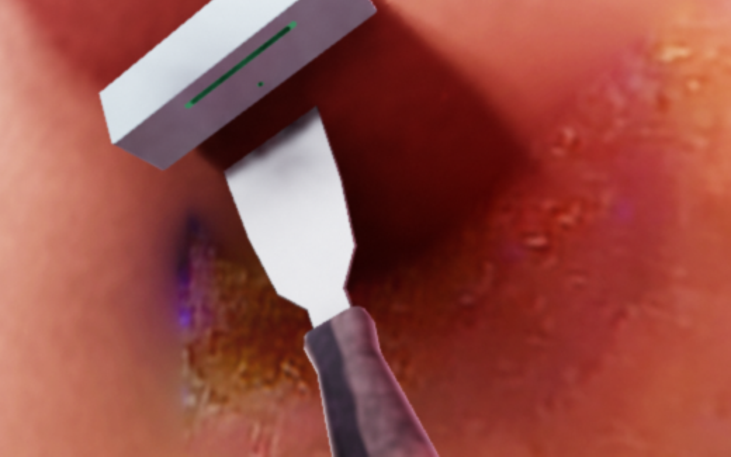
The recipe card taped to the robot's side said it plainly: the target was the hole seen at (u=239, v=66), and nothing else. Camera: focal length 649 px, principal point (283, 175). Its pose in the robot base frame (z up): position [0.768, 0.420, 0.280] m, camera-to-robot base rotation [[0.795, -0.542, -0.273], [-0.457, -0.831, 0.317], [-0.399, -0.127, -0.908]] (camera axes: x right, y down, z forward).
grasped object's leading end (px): (269, 140)
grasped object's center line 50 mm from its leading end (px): (301, 229)
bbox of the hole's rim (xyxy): [190, 26, 289, 103]
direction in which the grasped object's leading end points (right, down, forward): [-0.25, -0.70, 0.67]
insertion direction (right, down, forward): [-0.33, -0.76, 0.55]
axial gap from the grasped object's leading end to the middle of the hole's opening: 20 mm
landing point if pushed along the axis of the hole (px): (254, 106)
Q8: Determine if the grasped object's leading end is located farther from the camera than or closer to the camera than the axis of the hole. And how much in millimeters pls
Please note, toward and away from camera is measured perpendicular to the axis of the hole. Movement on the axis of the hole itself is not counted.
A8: farther, 27 mm
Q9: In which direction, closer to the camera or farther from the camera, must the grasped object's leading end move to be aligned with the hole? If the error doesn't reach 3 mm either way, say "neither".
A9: closer
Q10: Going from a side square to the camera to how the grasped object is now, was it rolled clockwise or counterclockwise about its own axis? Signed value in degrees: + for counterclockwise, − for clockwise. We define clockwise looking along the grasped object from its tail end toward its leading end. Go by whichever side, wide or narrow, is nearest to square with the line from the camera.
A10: 21.3
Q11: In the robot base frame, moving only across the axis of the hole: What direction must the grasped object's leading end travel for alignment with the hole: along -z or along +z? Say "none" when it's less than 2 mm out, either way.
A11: +z
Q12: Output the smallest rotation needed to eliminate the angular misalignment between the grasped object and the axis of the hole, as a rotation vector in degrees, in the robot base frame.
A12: [9, 0, 0]
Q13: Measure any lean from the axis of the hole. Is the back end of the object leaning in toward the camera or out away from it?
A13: toward
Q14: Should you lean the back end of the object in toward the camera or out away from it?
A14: away
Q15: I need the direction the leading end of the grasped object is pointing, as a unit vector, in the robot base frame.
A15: [-0.01, 0.91, -0.42]
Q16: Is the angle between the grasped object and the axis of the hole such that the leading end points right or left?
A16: right
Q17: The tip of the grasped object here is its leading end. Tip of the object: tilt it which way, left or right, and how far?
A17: 2.6° to the left
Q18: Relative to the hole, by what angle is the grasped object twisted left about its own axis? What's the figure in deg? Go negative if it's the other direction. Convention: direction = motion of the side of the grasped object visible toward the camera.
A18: -1.0
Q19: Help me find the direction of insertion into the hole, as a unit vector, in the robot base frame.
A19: [0.00, 0.96, -0.27]
